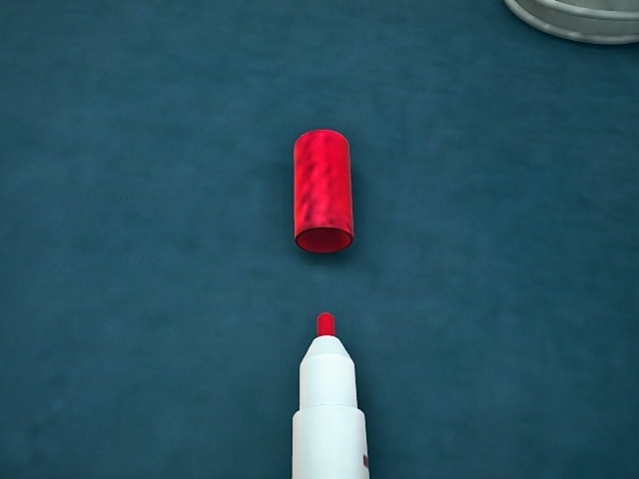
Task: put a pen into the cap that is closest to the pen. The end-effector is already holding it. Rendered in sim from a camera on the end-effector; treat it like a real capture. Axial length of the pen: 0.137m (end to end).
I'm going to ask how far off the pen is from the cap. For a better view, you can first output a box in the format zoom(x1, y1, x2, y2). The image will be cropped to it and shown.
zoom(150, 169, 460, 479)
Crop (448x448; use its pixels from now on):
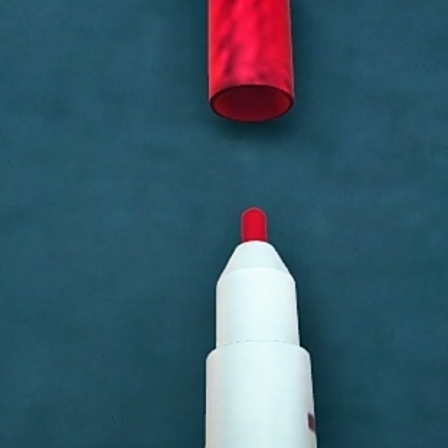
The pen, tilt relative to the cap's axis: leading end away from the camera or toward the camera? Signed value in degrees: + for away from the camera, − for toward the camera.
13
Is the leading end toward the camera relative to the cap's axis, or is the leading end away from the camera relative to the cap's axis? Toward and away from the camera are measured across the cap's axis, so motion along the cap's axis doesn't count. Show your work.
Leading end at (253, 211), cap at (251, 104)
Gap along the axis ≈ 21.5 mm
Pushed straight in, it lands at (250, 94)
Its miss has a component of 10.5 px toward the camera
Scale that way ≈ 2.54 px/mm
Offset = 10.5 / 2.54 = 4.1 mm
Answer: Toward
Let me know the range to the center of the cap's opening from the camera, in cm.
12.8 cm
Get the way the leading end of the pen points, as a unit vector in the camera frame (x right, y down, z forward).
[-0.02, -0.77, 0.64]
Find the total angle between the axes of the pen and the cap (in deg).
13 deg
